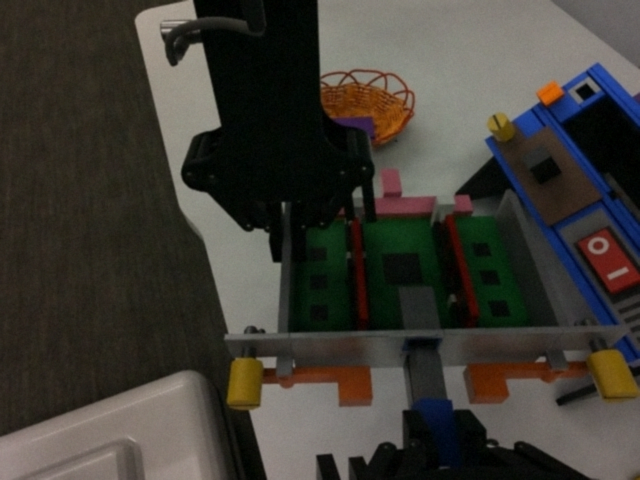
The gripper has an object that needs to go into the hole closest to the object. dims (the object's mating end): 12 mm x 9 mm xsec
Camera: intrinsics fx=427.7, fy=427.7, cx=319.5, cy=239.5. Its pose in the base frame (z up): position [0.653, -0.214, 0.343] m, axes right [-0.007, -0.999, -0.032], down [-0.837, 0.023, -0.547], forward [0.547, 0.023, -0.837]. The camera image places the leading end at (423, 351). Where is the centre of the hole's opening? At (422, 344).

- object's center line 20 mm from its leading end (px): (429, 395)
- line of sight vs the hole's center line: 66 degrees
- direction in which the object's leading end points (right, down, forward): [0.00, -0.81, 0.59]
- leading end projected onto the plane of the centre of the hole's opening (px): (422, 345)

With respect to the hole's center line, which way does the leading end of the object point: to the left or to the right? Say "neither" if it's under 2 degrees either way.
neither

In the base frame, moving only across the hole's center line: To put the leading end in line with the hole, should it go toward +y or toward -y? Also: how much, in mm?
0.1 mm +y

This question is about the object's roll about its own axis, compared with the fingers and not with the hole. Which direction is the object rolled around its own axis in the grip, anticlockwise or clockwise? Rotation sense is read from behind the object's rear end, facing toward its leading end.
clockwise

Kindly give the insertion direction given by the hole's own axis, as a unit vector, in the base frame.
[1.00, 0.00, -0.09]

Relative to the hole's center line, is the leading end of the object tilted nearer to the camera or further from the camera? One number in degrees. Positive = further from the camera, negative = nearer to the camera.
-2

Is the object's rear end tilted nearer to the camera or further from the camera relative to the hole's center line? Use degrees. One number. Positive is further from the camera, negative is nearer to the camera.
+2

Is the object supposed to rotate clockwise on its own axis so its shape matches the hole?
no

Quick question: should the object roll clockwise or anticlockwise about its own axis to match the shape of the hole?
anticlockwise

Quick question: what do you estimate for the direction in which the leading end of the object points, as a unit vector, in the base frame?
[1.00, 0.00, -0.05]
